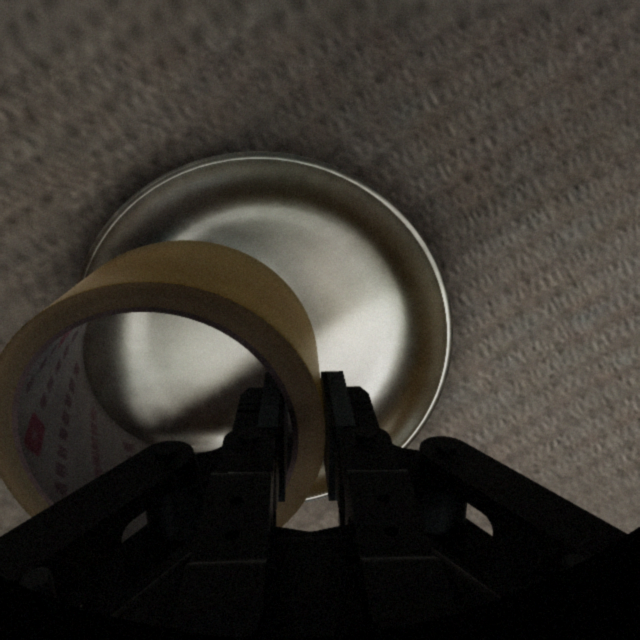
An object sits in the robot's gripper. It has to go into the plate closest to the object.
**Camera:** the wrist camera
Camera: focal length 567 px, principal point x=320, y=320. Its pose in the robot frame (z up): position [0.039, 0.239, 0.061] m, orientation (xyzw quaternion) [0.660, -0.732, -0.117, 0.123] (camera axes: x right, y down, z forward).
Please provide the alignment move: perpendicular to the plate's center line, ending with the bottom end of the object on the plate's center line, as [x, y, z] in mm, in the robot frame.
[1.1, -27.3, 0.0]
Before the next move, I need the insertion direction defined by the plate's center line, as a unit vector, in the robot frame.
[0.00, 0.00, -1.00]
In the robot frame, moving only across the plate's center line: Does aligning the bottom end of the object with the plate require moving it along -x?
No
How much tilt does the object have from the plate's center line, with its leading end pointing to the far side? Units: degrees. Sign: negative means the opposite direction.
1
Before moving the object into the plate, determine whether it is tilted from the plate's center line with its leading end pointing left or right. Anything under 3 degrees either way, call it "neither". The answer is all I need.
neither
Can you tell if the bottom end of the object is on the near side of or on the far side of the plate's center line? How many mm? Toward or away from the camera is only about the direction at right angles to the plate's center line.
Far side, 12.6 mm
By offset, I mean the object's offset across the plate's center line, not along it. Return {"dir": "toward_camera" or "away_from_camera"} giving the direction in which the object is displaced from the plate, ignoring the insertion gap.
{"dir": "away_from_camera"}
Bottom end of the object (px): x=189, y=362
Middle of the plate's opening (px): x=264, y=349
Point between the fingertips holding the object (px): x=304, y=409
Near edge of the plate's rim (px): x=326, y=172
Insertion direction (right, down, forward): [-0.03, -0.33, 0.94]
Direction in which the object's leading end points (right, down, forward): [-0.05, -0.33, 0.94]
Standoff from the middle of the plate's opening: 3.2 mm
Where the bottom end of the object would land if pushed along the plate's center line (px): x=191, y=359
